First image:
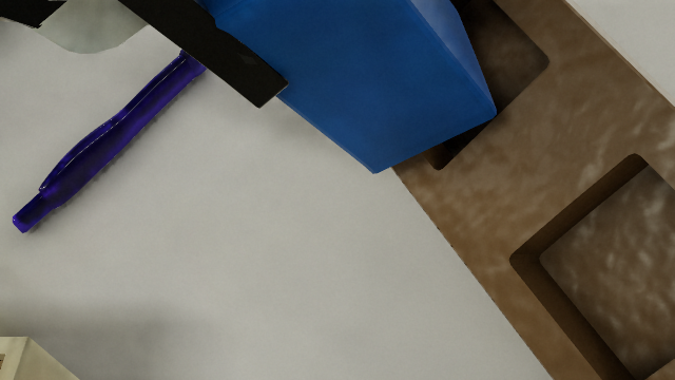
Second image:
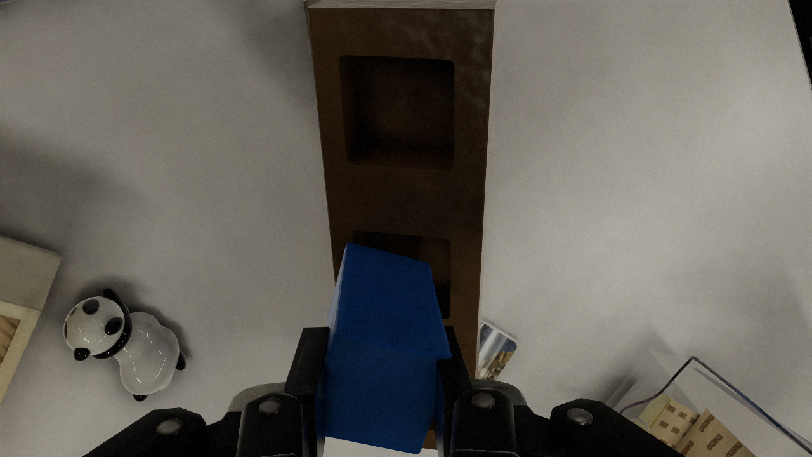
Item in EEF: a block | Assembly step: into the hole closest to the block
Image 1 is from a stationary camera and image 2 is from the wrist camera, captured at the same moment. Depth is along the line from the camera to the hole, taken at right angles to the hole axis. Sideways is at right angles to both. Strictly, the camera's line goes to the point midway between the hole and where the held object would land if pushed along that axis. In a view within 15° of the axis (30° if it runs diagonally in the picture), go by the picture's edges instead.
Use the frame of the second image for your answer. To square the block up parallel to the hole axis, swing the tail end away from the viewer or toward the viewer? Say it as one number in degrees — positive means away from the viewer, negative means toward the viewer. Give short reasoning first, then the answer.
Leading end at (378, 291)
50 mm back along its center line: (378, 372)
If it were straight, that would be at (339, 399)
The difference has a component of 31.9 px toward the viewer
At about 2.63 px/mm, that's 31.9 / 2.63 = 12.1 mm
Its tail end leans asin(12.1 / 50) = 14° that way, so its leading end points away from the viewer
=> 14

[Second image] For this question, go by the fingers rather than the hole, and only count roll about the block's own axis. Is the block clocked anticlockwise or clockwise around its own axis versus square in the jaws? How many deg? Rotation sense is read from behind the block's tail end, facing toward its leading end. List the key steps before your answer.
Across its leading end, its midline runs from (336, 281) to (420, 300)
Square in the fingers, that would run from (335, 291) to (421, 290)
So it's rolled about 15° clockwise
=> clockwise, 15°

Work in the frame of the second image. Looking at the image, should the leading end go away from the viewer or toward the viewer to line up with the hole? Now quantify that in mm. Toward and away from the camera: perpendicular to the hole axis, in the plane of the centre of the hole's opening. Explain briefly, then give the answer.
The second image: leading end at (378, 291), hole at (402, 276)
The first image: leading end at (415, 90), hole at (445, 65)
Let g be the gap along the axis, d the offset away from the second image's camera, and s the offset to the right in the second image
s ≈ -6.1 mm
In the second image it looks 7.4 mm out along the axis: 0.59 g + 0.81 d + 0.02 s = 7.4
In the first image it looks 3.8 mm out along the axis: 0.49 g - 0.68 d - 0.55 s = 3.8
Solving: g = 6.9 mm, d = 4.3 mm
=> toward, 4.3 mm

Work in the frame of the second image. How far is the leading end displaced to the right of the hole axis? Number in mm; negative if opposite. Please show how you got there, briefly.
Leading end at (378, 291), hole at (402, 276)
Gap along the axis ≈ 6.8 mm
Pushed straight in, it lands at (382, 280)
Its miss has a component of 17.4 px to the left
Scale that way ≈ 2.83 px/mm
Offset = 17.4 / 2.83 = 6.1 mm
=> -6.1

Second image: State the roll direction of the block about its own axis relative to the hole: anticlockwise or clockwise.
clockwise

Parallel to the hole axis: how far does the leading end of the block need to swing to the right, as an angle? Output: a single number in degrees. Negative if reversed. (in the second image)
9

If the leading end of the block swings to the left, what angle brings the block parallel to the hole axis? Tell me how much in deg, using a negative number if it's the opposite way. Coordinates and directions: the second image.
-9
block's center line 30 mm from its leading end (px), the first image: (347, 19)
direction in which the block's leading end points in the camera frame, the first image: [0.50, 0.34, 0.79]
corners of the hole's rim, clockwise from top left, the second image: (351, 230), (451, 237), (449, 319), (358, 311)
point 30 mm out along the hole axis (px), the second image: (384, 331)
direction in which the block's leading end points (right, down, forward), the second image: [-0.04, -0.33, 0.94]
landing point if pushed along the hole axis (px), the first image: (430, 96)

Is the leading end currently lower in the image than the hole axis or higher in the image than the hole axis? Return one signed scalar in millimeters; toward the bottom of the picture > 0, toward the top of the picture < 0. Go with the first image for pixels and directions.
7.4
